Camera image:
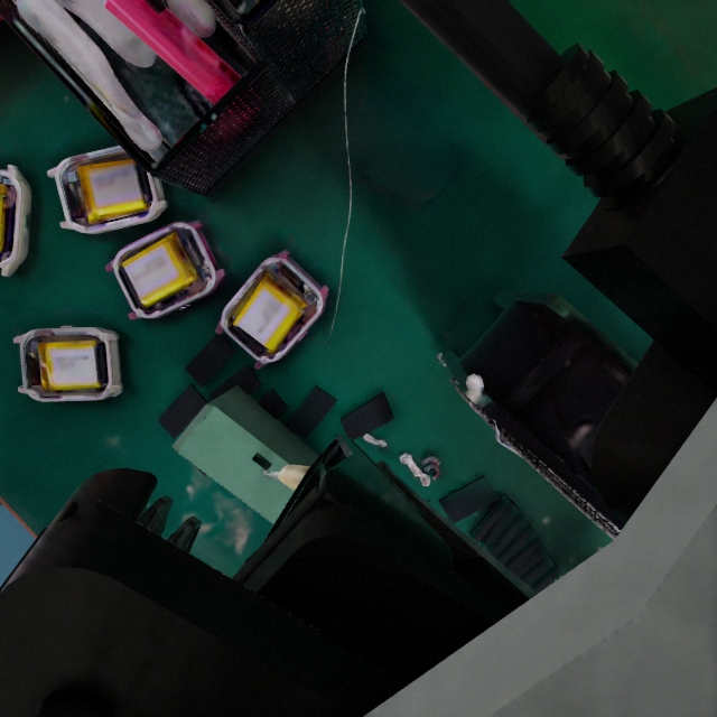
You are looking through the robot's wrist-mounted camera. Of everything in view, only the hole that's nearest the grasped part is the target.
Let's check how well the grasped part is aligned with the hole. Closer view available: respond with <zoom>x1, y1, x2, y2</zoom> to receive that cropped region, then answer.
<zoom>210, 410, 330, 530</zoom>
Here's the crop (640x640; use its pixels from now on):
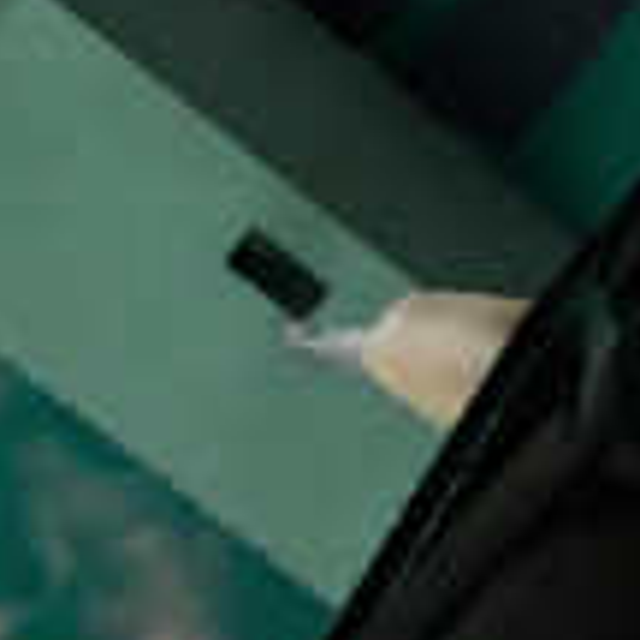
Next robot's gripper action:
Swing the grasped part's back end 2° to the left and 3° toward the bottom of the picture, pivoting on its leading end. Turn it 2° clockwise, as seen from its back end. Shift the grasped part 1 mm to the left and 4 mm toward the top of the picture. Then push it straight in.
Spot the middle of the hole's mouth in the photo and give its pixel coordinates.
[278, 275]
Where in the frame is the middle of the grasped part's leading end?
[299, 341]
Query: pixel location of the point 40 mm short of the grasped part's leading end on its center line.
[454, 371]
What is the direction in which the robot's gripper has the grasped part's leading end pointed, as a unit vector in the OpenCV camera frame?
[-0.36, 0.13, 0.92]
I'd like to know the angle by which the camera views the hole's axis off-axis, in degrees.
12°
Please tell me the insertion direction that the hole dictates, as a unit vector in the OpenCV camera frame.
[-0.32, 0.07, 0.94]
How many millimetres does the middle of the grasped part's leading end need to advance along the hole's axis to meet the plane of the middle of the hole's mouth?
Can't tell exactly from nearly end-on: probably 0 to 10 mm. A look from the side would settle it.
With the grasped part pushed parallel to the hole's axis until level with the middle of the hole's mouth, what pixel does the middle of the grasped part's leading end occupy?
[295, 338]
